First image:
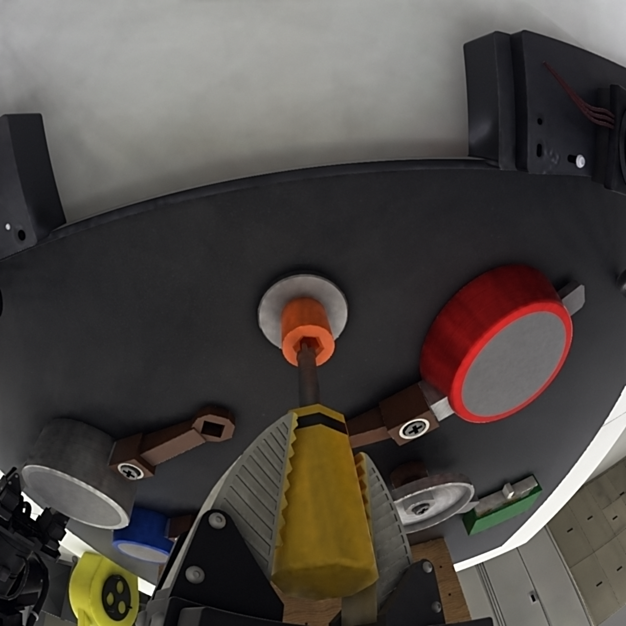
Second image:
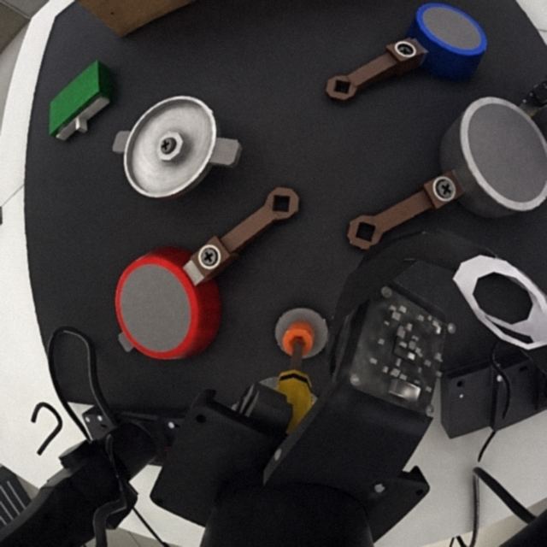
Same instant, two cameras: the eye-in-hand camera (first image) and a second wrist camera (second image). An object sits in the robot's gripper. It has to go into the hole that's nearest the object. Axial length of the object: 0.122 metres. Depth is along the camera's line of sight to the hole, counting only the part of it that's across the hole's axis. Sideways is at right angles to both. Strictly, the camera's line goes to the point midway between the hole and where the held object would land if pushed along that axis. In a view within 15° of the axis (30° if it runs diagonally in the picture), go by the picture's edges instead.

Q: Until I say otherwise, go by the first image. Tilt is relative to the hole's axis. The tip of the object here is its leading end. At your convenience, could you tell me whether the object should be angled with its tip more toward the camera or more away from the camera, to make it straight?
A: Toward
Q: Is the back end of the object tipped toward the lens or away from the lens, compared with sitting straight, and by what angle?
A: Toward the lens, 10°
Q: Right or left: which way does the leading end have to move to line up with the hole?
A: Right
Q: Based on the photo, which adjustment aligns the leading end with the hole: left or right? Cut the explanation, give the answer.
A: Right
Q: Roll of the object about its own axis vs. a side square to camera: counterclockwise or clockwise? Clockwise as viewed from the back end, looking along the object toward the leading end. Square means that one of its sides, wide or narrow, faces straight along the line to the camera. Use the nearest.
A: Clockwise
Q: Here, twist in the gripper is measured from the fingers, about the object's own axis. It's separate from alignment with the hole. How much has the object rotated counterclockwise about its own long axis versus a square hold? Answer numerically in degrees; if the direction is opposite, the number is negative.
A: +1
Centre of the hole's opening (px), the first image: [308, 347]
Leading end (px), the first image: [305, 350]
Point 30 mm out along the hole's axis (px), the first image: [314, 386]
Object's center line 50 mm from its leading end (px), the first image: [310, 407]
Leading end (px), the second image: [298, 343]
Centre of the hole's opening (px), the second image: [297, 342]
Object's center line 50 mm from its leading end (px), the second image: [294, 372]
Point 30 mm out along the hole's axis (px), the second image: [292, 353]
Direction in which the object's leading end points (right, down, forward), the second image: [0.14, -0.23, 0.96]
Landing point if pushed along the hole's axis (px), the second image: [298, 342]
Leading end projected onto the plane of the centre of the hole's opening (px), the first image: [305, 347]
